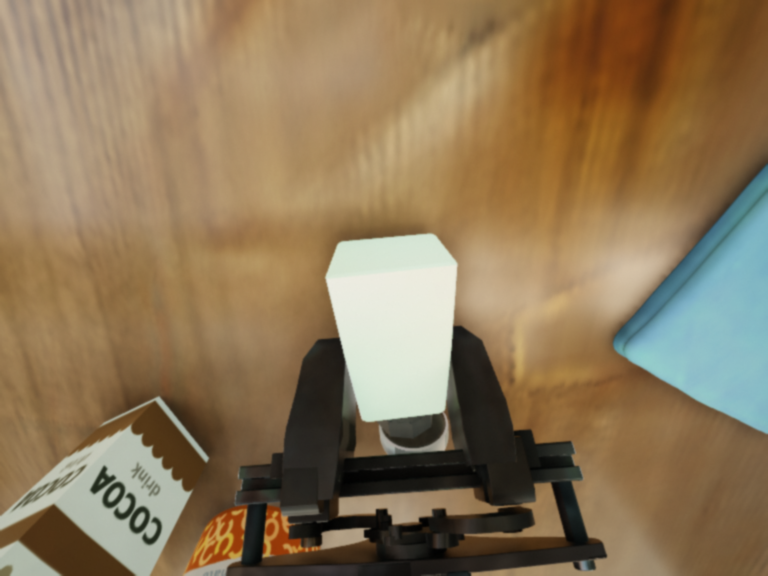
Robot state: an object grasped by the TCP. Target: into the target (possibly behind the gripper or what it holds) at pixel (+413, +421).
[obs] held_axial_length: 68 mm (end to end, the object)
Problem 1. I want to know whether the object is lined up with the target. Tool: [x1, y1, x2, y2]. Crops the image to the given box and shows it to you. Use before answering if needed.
[290, 210, 550, 470]
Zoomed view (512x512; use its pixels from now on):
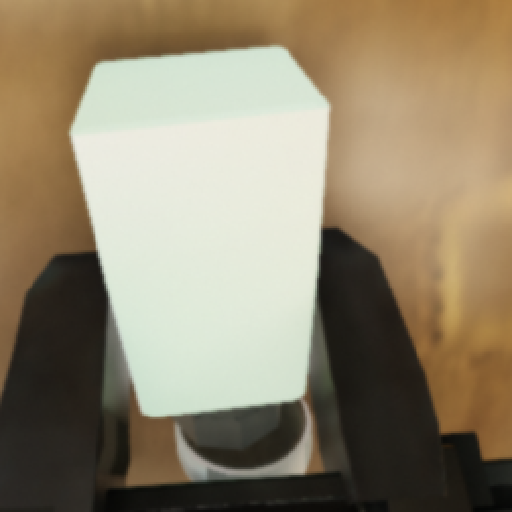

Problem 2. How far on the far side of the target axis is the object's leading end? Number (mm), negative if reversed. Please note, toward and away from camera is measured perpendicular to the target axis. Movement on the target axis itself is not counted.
-0.4
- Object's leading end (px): [226, 406]
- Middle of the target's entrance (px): [242, 416]
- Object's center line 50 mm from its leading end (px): [208, 181]
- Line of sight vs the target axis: 45°
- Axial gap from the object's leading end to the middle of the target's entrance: 3.4 mm
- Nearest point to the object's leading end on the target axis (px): [241, 403]
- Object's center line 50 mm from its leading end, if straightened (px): [208, 180]
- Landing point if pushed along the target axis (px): [228, 419]
